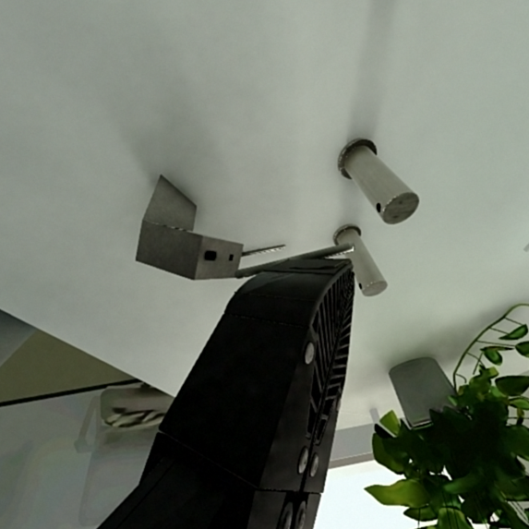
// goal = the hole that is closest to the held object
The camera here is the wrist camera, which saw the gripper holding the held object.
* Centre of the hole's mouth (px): (210, 255)
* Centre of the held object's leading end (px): (235, 275)
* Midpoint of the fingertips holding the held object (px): (318, 258)
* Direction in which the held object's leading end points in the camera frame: [-0.94, 0.22, 0.26]
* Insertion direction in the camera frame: [-0.91, -0.25, 0.34]
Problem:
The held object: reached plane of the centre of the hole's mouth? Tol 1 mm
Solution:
No
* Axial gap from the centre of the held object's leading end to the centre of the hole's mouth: 17.5 mm
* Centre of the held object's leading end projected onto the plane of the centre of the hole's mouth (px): (205, 266)
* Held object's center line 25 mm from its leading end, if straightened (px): (285, 290)
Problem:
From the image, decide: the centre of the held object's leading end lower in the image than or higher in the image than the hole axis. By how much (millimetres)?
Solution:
5.7 mm lower
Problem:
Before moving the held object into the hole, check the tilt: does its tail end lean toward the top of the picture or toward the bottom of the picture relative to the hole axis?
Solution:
Up
